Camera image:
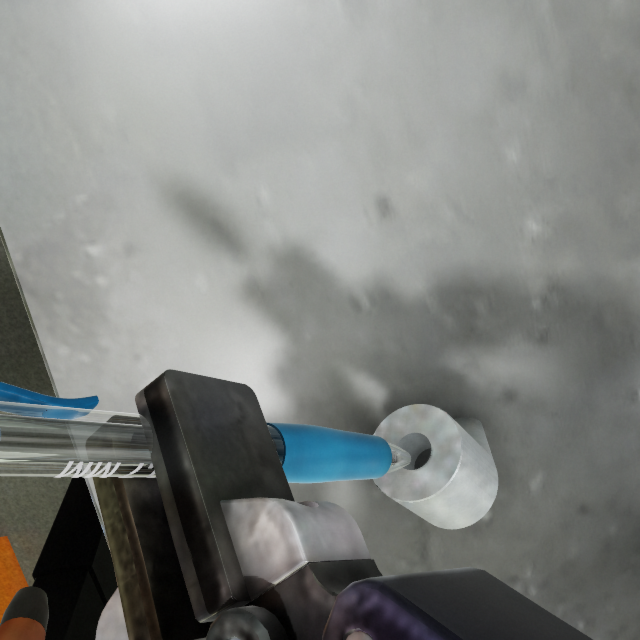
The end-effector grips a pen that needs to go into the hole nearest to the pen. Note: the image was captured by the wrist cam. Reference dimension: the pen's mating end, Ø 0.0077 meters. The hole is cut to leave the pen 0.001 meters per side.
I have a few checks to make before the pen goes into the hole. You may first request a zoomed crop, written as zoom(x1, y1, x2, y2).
zoom(350, 380, 480, 510)
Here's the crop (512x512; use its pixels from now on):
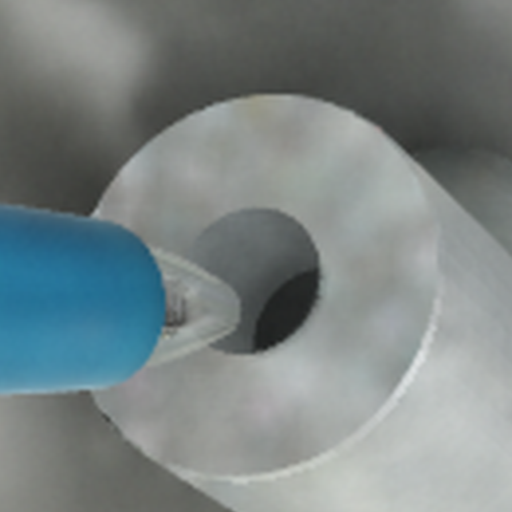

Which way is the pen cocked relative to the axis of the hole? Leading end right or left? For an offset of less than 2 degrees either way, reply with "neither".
Right

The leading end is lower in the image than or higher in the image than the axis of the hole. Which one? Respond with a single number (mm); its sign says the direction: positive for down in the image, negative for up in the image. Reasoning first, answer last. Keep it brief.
Leading end at [216, 309], hole at [249, 280]
Gap along the axis ≈ 2.0 mm
Pushed straight in, it lands at [229, 319]
Its miss has a component of 35.1 px down in the image
Scale that way ≈ 15.16 px/mm
Offset = 35.1 / 15.16 = 2.3 mm
So: 2.3

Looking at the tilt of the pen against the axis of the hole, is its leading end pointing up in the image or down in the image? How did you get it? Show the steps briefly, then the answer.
Leading end at [216, 309]
20 mm back along its center line: [43, 301]
If it were straight, that would be at [79, 205]
The difference has a component of 82.8 px down in the image
At about 16.52 px/mm, that's 82.8 / 16.52 = 5.0 mm
Its rear end leans asin(5.0 / 20) = 14° that way, so its leading end points up in the image
So: Up

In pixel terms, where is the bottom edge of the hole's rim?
[253, 354]

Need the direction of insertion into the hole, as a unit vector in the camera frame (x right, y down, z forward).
[0.48, 0.44, 0.76]

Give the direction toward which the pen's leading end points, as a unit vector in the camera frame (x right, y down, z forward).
[0.59, 0.17, 0.79]
